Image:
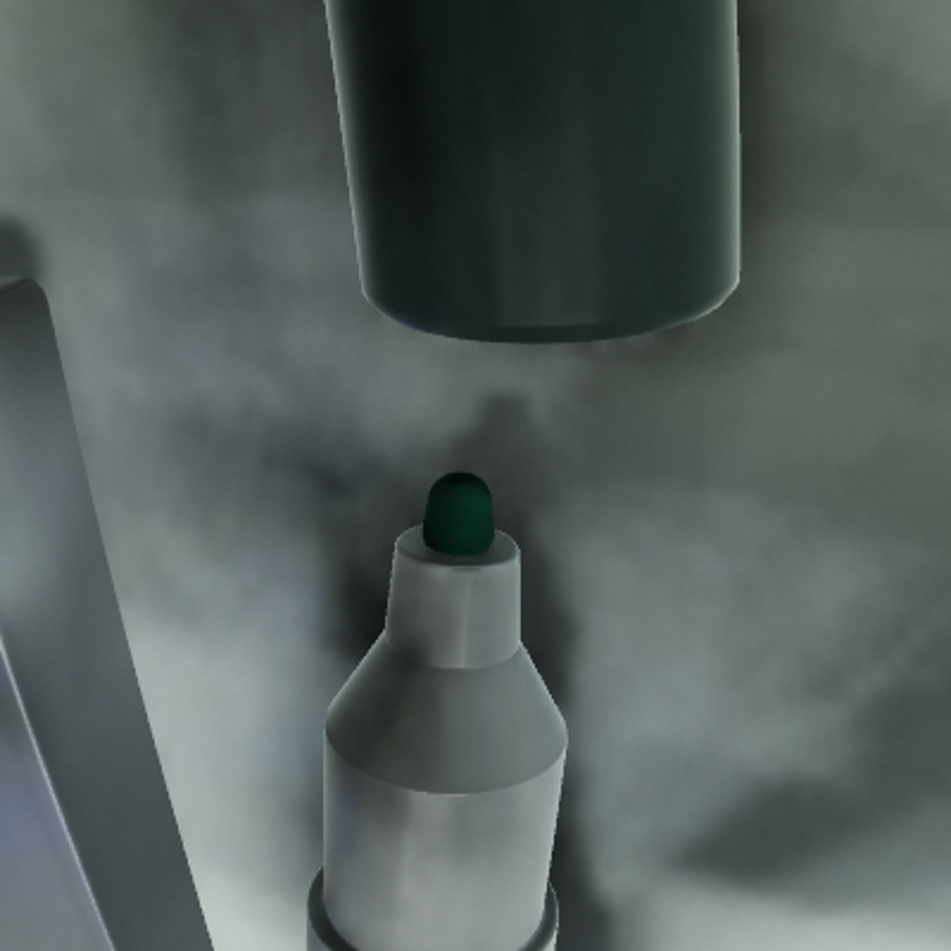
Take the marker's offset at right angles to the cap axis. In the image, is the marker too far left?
Yes
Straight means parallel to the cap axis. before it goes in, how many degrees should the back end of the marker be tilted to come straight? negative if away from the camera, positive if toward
-9.3°
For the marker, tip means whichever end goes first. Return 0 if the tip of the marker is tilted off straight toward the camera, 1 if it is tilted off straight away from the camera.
1
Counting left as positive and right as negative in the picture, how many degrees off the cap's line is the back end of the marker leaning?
7.0°
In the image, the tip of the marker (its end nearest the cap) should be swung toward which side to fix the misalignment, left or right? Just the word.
left
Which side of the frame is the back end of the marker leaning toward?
Left
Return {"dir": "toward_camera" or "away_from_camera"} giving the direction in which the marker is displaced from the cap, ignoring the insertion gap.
{"dir": "away_from_camera"}
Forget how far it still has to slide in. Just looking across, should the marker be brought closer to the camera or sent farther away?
closer
